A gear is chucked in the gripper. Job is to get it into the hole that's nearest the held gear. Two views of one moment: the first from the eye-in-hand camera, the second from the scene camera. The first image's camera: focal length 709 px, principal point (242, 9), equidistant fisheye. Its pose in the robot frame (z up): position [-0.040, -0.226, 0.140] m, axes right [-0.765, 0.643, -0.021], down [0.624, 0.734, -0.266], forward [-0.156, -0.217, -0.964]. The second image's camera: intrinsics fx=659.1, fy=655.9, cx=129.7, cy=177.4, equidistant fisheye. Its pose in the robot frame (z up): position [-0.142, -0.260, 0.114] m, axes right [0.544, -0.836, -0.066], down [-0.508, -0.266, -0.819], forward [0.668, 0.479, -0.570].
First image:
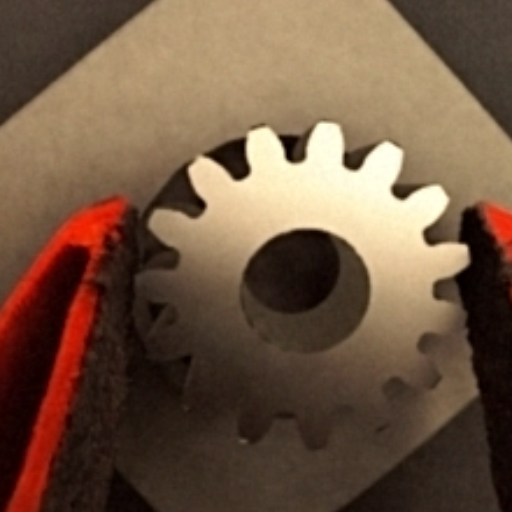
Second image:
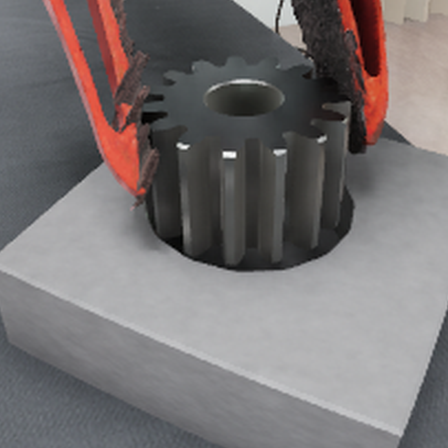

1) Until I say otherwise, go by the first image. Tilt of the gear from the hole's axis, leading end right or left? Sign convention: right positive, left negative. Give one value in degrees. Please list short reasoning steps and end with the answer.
Leading end at (291, 266)
20 mm back along its center line: (302, 285)
If it were straight, that would be at (298, 280)
The difference has a component of 3.7 px right
At about 7.82 px/mm, that's 3.7 / 7.82 = 0.5 mm
Its rear end leans asin(0.5 / 20) = 1° that way, so its leading end points left
Final answer: -1

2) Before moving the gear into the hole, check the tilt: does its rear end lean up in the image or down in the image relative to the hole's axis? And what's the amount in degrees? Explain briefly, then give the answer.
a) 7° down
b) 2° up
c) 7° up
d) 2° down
Leading end at (291, 266)
20 mm back along its center line: (302, 285)
If it were straight, that would be at (298, 280)
The difference has a component of 4.8 px down in the image
At about 7.59 px/mm, that's 4.8 / 7.59 = 0.6 mm
Its rear end leans asin(0.6 / 20) = 2° that way, so its leading end points up in the image
Final answer: d

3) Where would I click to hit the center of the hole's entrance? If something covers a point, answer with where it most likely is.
(274, 280)

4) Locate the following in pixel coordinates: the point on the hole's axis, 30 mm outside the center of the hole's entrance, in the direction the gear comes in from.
(281, 308)

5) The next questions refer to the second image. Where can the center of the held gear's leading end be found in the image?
(244, 201)

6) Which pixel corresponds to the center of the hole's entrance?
(249, 199)

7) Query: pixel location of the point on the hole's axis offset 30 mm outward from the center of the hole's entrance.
(254, 78)

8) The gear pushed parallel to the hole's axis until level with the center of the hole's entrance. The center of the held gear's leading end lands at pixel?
(244, 208)

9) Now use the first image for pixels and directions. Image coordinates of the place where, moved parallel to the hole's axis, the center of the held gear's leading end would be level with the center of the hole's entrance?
(290, 265)

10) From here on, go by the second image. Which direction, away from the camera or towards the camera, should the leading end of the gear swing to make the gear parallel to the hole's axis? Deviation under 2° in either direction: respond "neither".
neither
